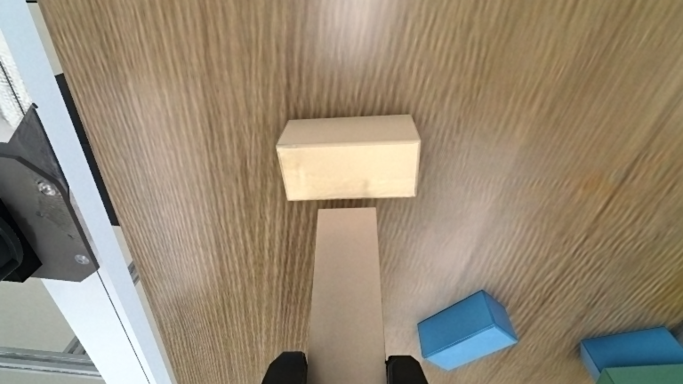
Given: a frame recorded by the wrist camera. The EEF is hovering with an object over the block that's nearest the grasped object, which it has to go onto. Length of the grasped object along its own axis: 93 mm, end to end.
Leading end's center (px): [347, 219]
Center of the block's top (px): [349, 173]
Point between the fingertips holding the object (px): [347, 364]
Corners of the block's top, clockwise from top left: [274, 145], [422, 139], [416, 198], [286, 202]
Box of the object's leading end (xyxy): [317, 206, 376, 231]
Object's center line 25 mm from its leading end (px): [347, 264]
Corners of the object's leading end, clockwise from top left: [317, 208], [376, 206], [376, 230], [322, 231]
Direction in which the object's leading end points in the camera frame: [0.02, -0.73, 0.68]
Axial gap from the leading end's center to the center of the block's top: 0.3 cm
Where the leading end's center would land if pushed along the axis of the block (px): [348, 216]

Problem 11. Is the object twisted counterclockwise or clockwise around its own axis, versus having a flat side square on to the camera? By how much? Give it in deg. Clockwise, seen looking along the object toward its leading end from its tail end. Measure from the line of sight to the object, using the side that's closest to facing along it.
4.0° counterclockwise

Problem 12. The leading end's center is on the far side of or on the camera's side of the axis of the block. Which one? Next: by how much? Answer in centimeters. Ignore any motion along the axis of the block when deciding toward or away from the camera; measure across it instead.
2.5 cm to the far side

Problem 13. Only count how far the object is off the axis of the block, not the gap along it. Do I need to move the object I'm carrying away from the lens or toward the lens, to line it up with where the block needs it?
I need to move it toward the lens.

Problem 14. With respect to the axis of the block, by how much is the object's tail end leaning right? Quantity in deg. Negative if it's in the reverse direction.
1.1

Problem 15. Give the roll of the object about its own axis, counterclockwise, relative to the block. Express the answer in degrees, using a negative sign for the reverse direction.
0.6

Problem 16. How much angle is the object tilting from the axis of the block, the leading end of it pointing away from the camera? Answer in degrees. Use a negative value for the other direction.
-12.2

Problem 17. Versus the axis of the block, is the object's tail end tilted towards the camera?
No
